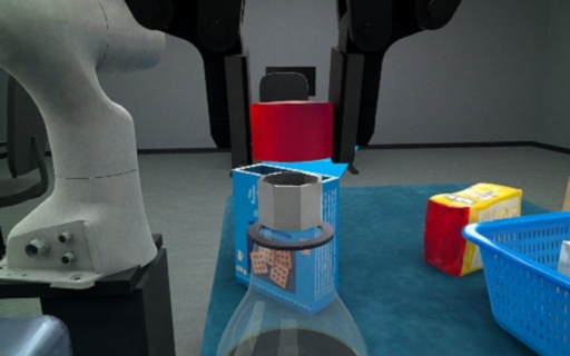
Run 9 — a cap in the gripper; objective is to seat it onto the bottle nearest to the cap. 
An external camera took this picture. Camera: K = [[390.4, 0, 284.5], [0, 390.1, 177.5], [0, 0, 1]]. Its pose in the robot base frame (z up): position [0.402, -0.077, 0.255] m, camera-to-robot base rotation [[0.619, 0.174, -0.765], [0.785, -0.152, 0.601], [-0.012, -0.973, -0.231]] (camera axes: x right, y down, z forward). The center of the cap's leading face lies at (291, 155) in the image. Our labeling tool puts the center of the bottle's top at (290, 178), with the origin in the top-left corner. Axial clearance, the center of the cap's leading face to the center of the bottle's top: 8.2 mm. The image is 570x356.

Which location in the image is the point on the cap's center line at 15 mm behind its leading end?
(290, 114)
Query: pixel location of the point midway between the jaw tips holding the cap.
(291, 138)
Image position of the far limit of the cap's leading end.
(291, 149)
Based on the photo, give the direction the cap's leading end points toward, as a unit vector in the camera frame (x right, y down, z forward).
[0.02, 0.98, 0.21]
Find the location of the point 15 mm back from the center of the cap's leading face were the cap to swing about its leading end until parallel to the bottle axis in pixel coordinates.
(291, 114)
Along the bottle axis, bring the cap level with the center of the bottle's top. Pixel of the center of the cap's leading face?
(291, 177)
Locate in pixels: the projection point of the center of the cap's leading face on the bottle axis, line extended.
(290, 156)
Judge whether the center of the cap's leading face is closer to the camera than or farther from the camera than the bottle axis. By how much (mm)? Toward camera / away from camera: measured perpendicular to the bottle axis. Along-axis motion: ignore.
farther, 2 mm
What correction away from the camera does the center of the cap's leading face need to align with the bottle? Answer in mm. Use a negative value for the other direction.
-2
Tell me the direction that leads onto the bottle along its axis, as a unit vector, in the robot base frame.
[0.00, 0.00, -1.00]
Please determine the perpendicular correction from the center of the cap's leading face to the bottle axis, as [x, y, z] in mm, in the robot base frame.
[1.5, -2.0, 0.0]
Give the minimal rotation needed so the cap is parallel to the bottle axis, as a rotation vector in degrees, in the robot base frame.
[0, 1, 0]
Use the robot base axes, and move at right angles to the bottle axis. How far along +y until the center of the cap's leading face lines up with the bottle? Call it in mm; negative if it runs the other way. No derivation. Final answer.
-2
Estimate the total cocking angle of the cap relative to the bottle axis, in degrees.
1 degree
